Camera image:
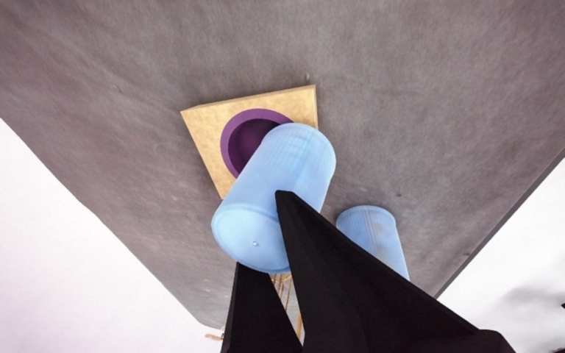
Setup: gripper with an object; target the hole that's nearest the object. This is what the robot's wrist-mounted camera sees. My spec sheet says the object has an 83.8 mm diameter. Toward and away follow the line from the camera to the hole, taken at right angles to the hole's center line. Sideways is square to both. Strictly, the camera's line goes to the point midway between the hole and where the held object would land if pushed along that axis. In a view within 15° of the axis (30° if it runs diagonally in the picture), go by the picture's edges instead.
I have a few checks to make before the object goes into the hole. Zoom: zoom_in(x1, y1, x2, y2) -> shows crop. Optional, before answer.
zoom_in(140, 40, 400, 300)
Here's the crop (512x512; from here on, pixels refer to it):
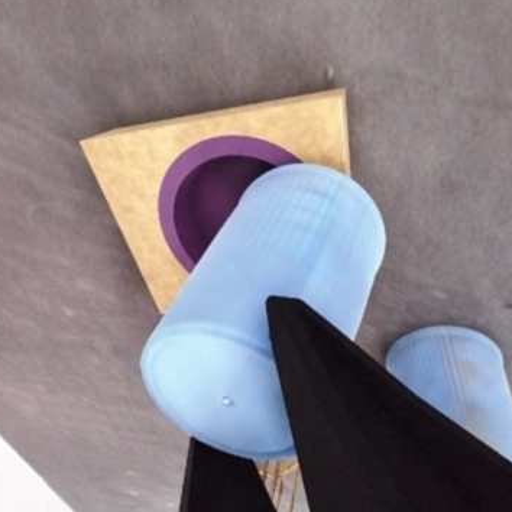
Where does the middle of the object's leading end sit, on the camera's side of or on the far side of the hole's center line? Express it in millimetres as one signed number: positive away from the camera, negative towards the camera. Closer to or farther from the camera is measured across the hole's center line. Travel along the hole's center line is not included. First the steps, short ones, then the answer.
Leading end at (305, 240), hole at (244, 231)
Gap along the axis ≈ 4.0 mm
Pushed straight in, it lands at (306, 236)
Its miss has a component of 21.8 px towards the camera
Scale that way ≈ 1.52 px/mm
Offset = 21.8 / 1.52 = 14.3 mm
=> -14.3
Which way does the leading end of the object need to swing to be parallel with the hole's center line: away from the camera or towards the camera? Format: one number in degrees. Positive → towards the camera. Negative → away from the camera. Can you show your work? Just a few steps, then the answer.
Leading end at (305, 240)
50 mm back along its center line: (280, 291)
If it were straight, that would be at (289, 296)
The difference has a component of 0.5 px towards the camera
At about 1.82 px/mm, that's 0.5 / 1.82 = 0.3 mm
Its tail end leans asin(0.3 / 50) = 0° that way
=> 0
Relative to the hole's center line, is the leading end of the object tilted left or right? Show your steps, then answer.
Leading end at (305, 240)
50 mm back along its center line: (280, 291)
If it were straight, that would be at (289, 296)
The difference has a component of 9.8 px left
At about 2.32 px/mm, that's 9.8 / 2.32 = 4.2 mm
Its tail end leans asin(4.2 / 50) = 5° that way, so its leading end points right
=> Right
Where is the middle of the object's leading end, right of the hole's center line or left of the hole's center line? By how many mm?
33.3 mm right
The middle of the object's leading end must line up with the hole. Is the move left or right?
Left
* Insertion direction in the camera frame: [0.20, -0.55, 0.81]
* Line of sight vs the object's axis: 29°
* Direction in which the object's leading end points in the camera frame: [0.27, -0.51, 0.82]
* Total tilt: 5°
